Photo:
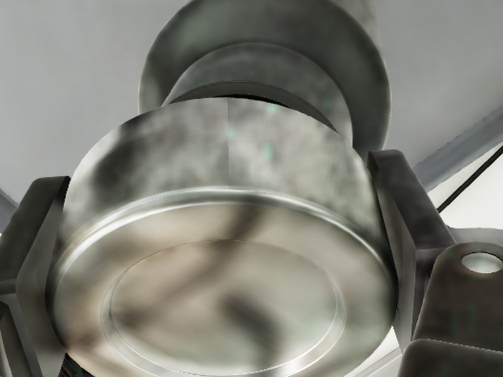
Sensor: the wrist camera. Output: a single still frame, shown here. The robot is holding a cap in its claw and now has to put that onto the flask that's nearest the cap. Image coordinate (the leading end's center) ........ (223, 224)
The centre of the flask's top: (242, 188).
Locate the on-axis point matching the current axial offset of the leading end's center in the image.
(226, 249)
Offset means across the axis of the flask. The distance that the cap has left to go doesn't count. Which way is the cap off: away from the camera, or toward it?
toward
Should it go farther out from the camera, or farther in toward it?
Farther out from the camera, 5.1 mm.
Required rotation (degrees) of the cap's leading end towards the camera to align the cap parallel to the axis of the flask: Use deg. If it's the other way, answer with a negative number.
-13
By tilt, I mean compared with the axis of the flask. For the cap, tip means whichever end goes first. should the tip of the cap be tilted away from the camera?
yes
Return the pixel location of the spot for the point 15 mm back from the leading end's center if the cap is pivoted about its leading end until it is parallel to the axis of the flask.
(210, 269)
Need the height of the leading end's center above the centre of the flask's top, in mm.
25.5
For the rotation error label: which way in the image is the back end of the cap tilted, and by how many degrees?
Right, 12°
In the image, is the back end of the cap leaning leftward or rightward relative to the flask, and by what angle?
Rightward, 12°
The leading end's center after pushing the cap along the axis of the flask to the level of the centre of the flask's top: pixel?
(240, 166)
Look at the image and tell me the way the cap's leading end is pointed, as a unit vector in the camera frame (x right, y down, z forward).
[-0.05, -0.71, 0.70]
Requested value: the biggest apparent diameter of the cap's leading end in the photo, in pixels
312
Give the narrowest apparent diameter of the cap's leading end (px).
221
